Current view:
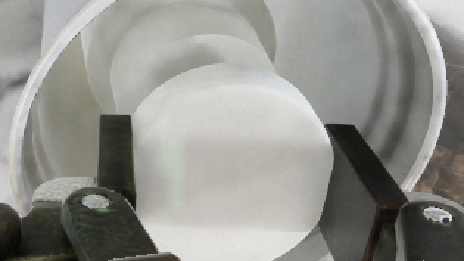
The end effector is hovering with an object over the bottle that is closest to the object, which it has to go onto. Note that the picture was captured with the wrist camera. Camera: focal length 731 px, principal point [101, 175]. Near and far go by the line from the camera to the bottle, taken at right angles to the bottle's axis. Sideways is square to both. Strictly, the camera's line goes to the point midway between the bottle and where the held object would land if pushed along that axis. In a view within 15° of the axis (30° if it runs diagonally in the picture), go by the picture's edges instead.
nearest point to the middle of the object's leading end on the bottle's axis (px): [215, 150]
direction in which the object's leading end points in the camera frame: [-0.02, -0.47, 0.88]
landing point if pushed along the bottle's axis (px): [203, 116]
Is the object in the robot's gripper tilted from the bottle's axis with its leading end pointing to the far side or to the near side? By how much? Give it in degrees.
12.0° to the far side
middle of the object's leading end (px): [219, 158]
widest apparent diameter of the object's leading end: 205 px
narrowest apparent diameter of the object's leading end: 178 px
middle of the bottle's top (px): [199, 108]
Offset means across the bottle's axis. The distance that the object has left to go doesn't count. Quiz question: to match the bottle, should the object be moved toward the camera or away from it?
Toward it
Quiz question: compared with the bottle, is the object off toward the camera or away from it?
Away from it
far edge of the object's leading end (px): [248, 237]
